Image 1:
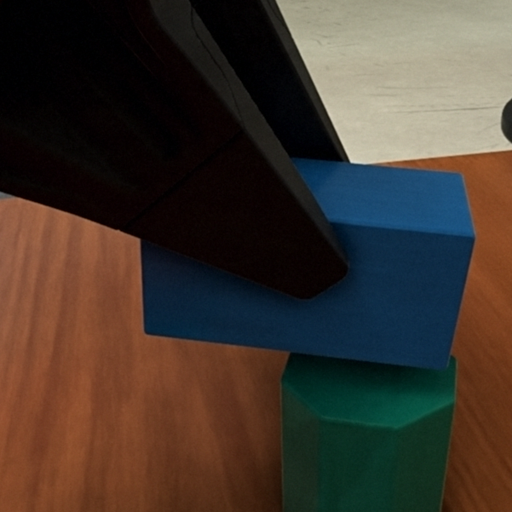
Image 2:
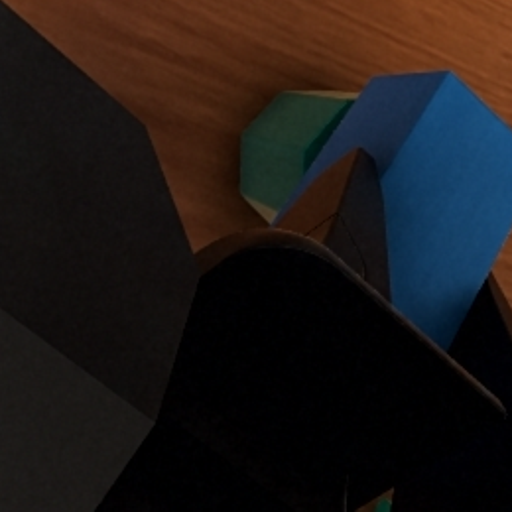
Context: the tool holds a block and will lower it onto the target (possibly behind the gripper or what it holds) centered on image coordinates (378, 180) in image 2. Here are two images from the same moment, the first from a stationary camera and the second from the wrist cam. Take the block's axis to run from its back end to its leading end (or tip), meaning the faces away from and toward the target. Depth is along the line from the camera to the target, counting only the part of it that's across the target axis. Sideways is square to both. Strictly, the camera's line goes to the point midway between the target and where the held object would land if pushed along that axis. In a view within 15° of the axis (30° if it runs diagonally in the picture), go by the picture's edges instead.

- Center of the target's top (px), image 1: [369, 368]
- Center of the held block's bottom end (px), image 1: [298, 315]
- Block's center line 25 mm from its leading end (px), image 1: [308, 205]
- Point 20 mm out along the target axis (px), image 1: [374, 285]
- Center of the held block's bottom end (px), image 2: [339, 237]
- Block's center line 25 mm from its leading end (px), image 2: [406, 255]
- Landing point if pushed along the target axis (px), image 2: [321, 228]
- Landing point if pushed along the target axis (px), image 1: [298, 350]
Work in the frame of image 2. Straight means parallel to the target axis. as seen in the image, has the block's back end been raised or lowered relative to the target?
it's been raised.
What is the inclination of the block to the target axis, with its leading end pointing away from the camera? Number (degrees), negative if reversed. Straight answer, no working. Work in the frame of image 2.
-1
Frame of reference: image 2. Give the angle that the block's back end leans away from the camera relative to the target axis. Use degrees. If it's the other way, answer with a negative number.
1
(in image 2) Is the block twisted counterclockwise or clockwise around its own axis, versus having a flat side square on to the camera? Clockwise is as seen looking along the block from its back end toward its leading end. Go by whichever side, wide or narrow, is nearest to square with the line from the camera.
Clockwise
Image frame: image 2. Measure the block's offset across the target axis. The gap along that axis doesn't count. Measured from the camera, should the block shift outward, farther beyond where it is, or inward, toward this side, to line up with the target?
Outward
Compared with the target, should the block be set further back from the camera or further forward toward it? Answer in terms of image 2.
Further back
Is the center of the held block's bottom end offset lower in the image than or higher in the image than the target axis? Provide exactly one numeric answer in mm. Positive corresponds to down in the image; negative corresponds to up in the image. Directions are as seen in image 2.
13.0
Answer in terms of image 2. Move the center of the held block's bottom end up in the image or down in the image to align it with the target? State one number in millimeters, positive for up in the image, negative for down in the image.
13.0
